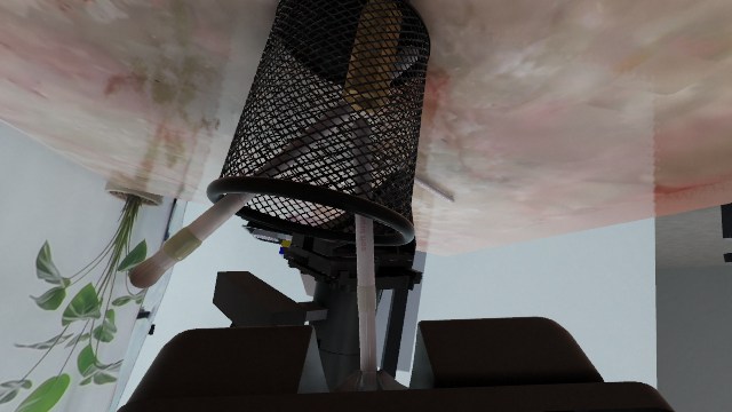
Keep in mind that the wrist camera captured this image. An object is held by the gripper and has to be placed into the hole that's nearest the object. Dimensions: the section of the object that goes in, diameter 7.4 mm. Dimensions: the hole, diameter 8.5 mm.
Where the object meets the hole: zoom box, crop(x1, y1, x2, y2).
crop(280, 70, 410, 200)
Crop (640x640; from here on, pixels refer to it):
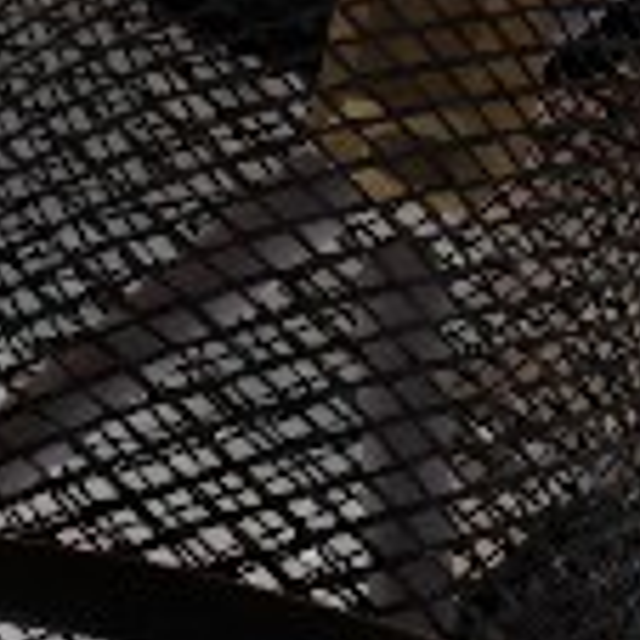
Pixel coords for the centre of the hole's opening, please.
[413, 159]
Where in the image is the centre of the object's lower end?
[399, 243]
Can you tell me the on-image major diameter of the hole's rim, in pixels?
103
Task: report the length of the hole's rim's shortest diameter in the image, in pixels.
52
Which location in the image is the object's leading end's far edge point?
[395, 251]
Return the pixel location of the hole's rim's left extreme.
[362, 147]
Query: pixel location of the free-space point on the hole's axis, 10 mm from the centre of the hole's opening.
[390, 266]
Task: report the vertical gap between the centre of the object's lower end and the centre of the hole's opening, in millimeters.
6.9
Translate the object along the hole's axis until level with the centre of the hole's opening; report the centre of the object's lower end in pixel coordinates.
[414, 170]
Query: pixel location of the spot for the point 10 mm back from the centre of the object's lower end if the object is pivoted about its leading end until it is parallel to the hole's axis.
[376, 352]
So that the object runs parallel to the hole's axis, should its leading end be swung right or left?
Right
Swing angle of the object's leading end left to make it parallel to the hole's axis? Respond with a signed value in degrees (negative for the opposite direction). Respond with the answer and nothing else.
-14
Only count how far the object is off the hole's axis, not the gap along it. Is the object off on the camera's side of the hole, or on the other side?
the other side
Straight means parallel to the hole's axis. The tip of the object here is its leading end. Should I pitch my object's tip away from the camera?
Yes.
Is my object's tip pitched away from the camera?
No.
